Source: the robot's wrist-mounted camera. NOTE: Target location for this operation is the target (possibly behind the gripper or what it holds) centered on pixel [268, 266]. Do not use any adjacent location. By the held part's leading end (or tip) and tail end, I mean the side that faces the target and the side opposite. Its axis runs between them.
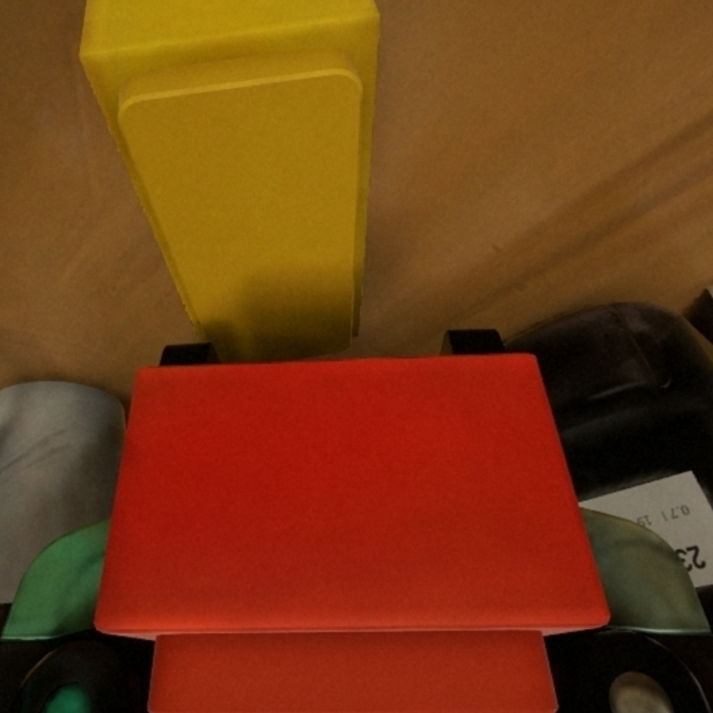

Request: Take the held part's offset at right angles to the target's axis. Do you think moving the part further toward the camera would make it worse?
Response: No
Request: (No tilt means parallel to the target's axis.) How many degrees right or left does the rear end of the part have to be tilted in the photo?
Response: 7° right.
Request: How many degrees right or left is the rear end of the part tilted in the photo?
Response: 7° left.
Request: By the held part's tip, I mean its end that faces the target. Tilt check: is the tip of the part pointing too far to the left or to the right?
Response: right
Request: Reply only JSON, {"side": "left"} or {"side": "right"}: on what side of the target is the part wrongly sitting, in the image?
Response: {"side": "right"}
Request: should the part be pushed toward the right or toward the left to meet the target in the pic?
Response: toward the left
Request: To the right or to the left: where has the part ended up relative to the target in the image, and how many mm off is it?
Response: To the right, 4.7 mm
